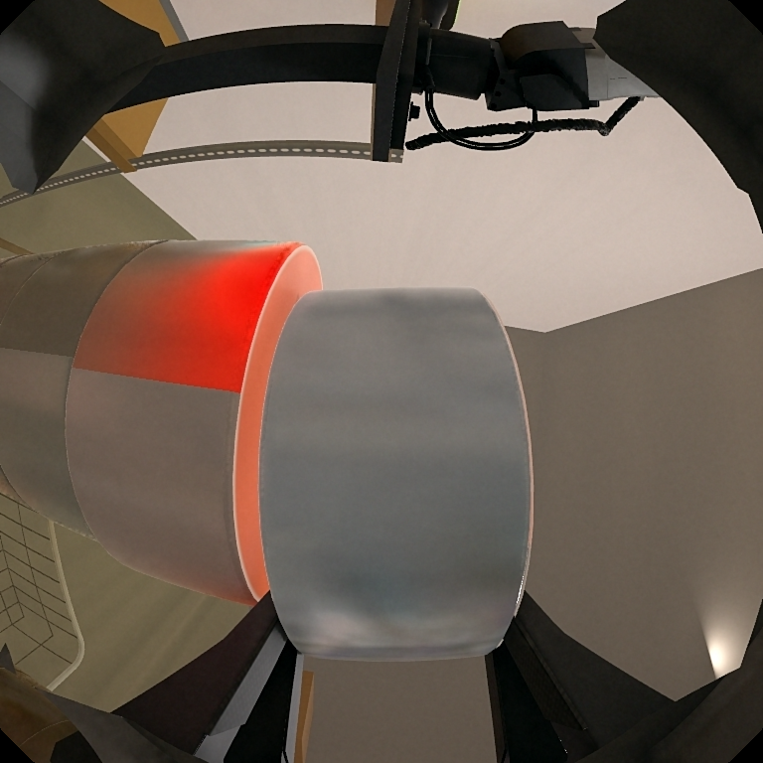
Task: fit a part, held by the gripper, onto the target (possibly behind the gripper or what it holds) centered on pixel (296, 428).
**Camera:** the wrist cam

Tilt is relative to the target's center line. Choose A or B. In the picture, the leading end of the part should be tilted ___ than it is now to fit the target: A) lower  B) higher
B
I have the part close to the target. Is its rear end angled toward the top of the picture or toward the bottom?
Top
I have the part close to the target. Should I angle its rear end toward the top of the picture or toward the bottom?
Bottom
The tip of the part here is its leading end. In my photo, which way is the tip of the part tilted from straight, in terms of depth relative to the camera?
Away from the camera
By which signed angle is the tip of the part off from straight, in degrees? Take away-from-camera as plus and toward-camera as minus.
+5.7°
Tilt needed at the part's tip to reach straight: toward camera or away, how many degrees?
Toward, 5.7°
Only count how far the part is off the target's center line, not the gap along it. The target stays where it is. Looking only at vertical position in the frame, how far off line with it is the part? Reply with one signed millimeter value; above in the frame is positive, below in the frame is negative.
-15.4 mm
